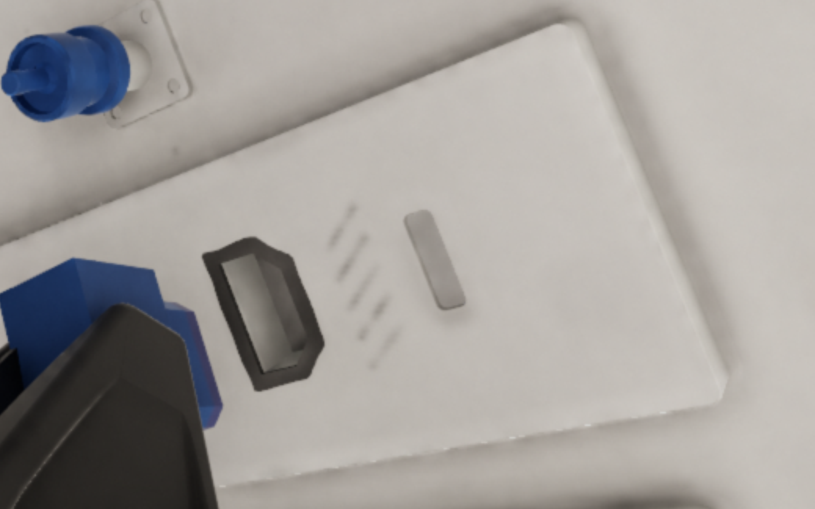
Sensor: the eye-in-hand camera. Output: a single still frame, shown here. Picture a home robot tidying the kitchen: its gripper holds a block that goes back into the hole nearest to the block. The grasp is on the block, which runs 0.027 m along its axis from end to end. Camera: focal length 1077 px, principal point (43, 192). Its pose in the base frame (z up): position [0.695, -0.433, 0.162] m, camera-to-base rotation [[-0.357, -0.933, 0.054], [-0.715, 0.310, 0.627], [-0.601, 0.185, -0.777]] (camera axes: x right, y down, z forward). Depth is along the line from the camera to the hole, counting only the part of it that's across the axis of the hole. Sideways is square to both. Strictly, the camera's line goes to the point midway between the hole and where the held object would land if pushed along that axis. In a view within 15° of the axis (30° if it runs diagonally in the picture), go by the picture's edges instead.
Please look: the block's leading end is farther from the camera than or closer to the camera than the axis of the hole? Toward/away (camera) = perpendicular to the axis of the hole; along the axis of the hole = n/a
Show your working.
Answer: Leading end at (183, 368), hole at (266, 311)
Gap along the axis ≈ 31.7 mm
Pushed straight in, it lands at (288, 303)
Its miss has a component of 22.8 px closer to the camera
Scale that way ≈ 5.68 px/mm
Offset = 22.8 / 5.68 = 4.0 mm
Final answer: Closer
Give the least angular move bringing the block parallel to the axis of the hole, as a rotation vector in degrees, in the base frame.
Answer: [-5, -18, 0]
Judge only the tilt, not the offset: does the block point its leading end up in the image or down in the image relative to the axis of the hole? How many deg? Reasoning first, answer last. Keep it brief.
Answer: Leading end at (183, 368)
10 mm back along its center line: (140, 367)
If it were straight, that would be at (142, 393)
The difference has a component of 23.6 px up in the image
At about 8.36 px/mm, that's 23.6 / 8.36 = 2.8 mm
Its rear end leans asin(2.8 / 10) = 16° that way, so its leading end points down in the image
Final answer: Down, 16°
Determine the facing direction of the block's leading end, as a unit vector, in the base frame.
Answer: [-0.31, 0.08, -0.95]
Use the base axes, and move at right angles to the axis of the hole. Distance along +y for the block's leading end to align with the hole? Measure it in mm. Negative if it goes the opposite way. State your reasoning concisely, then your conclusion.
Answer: Move down in the image ≈ -0.6 mm, along [-0.97, -0.24, 0.00]
Move farther from the camera ≈ 4.0 mm, along [-0.24, 0.97, 0.00]
y: -0.6 × -0.24 + 4.0 × 0.97 = 4.0 mm
Final answer: +4.0
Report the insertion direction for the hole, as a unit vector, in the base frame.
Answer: [0.00, 0.00, -1.00]
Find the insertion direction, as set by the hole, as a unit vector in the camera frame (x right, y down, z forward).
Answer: [0.60, -0.18, 0.78]
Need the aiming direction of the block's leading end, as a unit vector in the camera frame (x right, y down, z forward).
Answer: [0.62, 0.14, 0.77]
